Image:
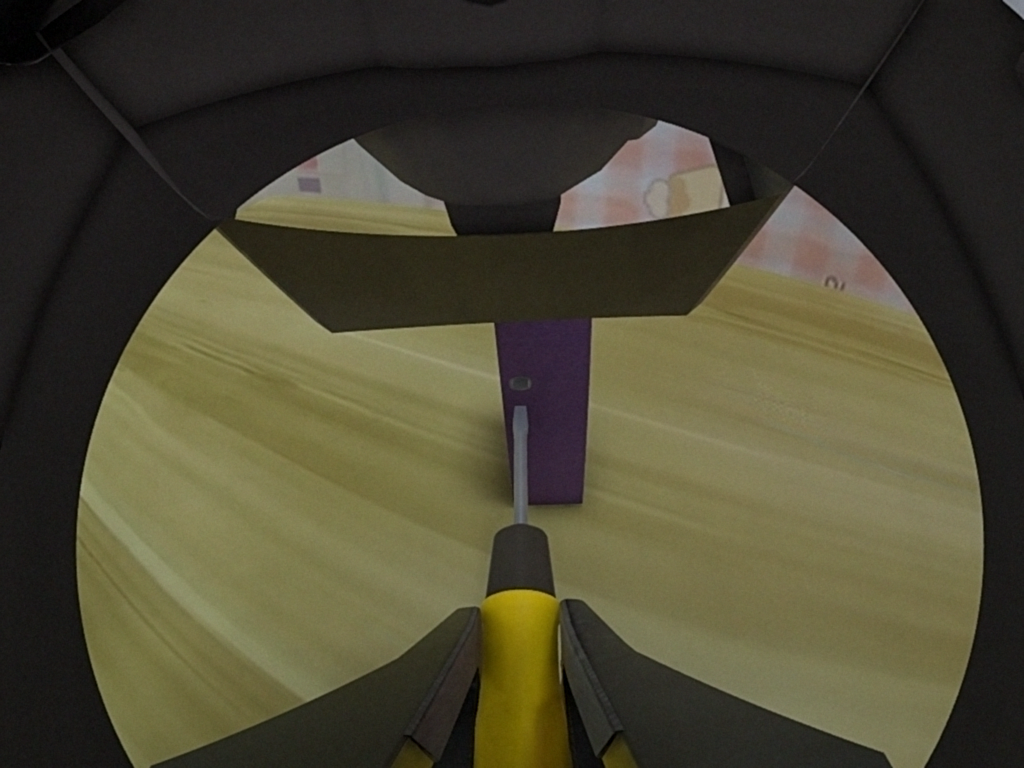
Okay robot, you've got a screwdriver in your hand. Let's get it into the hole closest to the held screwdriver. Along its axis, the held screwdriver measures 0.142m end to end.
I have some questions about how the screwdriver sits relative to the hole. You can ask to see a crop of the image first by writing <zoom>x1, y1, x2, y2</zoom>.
<zoom>450, 370, 590, 510</zoom>
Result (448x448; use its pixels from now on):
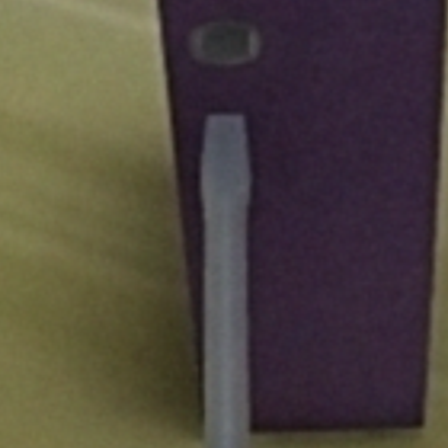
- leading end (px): (225, 117)
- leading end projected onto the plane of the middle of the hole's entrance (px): (226, 71)
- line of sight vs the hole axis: 42 degrees
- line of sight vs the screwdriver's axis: 42 degrees

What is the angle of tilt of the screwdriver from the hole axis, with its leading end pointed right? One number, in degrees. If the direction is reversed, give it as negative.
-1

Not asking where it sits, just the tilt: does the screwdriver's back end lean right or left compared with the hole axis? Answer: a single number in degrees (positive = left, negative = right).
-1
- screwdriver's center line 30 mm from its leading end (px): (226, 369)

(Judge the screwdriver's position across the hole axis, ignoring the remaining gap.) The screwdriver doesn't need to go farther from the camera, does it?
No, it doesn't.

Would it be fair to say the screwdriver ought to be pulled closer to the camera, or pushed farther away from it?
pulled
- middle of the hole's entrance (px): (224, 43)
